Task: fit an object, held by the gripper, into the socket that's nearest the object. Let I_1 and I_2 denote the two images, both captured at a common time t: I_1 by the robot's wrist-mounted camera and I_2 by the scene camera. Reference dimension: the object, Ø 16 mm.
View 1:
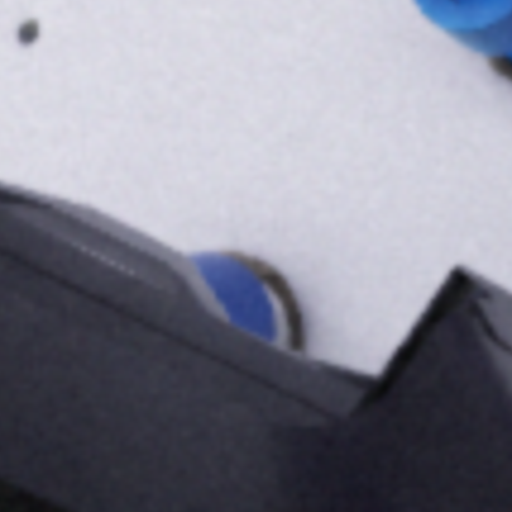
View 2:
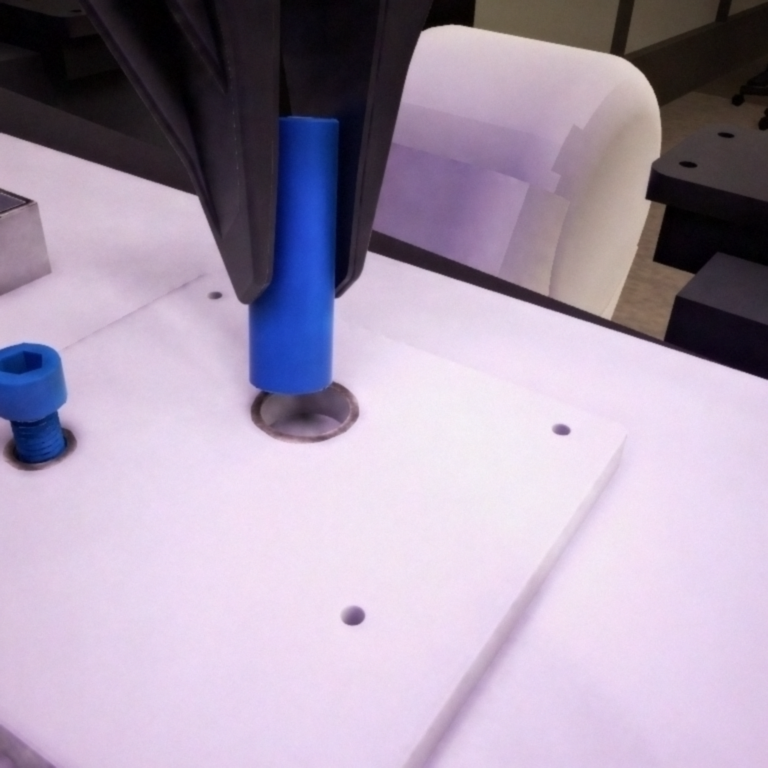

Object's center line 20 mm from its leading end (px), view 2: (291, 279)
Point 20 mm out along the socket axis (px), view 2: (304, 321)
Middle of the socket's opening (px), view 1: (219, 346)
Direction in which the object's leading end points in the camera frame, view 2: [-0.04, 0.95, 0.31]
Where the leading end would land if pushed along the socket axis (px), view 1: (238, 334)
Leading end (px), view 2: (290, 382)
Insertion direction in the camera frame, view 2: [-0.04, 0.82, 0.57]
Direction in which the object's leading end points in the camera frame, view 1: [0.48, -0.11, 0.87]
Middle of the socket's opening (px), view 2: (305, 408)

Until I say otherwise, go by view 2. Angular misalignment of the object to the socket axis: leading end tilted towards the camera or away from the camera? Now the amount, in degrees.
17° towards
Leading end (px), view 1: (207, 325)

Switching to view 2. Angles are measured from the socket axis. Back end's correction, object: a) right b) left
b

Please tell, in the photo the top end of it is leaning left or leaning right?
right
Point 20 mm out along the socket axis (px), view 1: (116, 318)
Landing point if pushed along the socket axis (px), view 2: (291, 408)

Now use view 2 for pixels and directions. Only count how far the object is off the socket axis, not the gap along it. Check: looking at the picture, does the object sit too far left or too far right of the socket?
Too far left

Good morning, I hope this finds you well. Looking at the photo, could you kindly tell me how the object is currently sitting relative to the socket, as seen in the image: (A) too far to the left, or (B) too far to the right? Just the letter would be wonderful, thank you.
A

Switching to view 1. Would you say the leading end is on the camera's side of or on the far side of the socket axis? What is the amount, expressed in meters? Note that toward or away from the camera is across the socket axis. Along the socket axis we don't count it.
0.002 m to the camera's side
